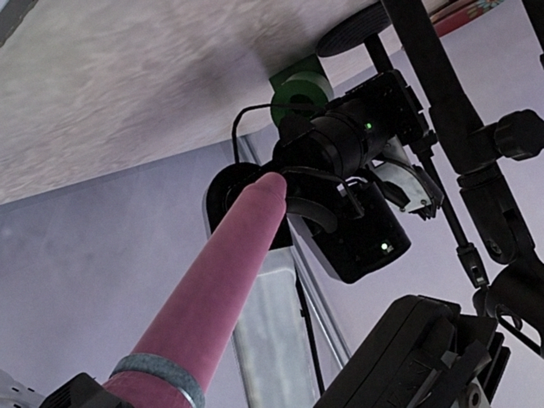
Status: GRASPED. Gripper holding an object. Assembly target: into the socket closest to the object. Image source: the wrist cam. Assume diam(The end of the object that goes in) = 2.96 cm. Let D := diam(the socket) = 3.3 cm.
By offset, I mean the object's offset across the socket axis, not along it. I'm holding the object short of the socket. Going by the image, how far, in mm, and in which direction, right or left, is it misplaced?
15 mm, right
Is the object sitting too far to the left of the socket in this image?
No
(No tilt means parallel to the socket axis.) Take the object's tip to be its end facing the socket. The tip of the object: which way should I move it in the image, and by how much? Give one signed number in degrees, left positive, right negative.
4°
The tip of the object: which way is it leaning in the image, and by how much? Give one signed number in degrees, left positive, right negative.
-4°
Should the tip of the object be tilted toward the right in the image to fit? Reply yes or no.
no
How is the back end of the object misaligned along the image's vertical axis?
Tilted down
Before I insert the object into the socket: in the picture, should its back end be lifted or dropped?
Lifted
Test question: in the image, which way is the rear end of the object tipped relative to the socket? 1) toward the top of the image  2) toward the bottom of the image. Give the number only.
2
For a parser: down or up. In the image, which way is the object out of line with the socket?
down
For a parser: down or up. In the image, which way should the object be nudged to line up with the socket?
up
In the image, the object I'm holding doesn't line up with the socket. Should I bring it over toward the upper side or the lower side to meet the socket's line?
upper
